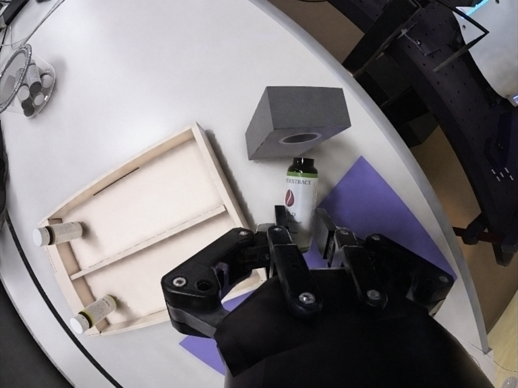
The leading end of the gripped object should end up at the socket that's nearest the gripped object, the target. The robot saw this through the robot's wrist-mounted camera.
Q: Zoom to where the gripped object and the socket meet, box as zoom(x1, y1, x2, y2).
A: zoom(230, 80, 420, 270)
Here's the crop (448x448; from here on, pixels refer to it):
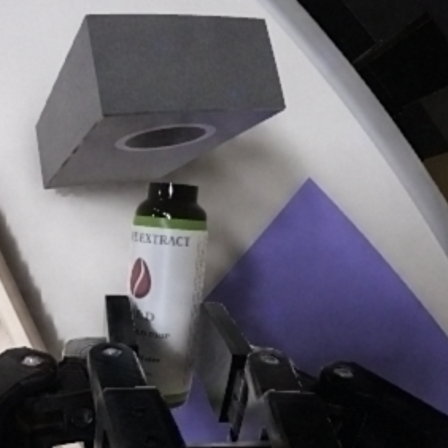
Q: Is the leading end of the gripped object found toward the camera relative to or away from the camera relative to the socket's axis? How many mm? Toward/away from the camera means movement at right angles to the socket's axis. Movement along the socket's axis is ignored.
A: Hard to tell from this view: somewhere between 7 mm toward and 3 mm away. I'd look again from closer, or from another side.
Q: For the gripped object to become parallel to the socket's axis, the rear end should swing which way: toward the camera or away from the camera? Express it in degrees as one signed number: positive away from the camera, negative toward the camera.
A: -5
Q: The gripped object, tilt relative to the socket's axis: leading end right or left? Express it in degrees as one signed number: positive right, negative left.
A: 13
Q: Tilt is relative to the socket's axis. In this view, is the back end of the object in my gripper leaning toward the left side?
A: Yes
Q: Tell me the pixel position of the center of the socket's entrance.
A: [165, 138]
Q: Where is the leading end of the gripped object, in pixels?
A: [173, 184]
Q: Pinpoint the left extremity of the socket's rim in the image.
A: [124, 144]
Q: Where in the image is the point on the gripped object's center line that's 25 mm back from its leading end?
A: [167, 264]
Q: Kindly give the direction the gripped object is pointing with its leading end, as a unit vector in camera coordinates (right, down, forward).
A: [0.07, -0.99, -0.12]
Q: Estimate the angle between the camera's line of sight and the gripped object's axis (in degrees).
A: 87
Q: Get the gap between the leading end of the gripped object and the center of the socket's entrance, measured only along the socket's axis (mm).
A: 15
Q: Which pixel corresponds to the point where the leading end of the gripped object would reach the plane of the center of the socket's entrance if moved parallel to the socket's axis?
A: [165, 138]
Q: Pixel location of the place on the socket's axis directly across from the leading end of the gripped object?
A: [173, 184]
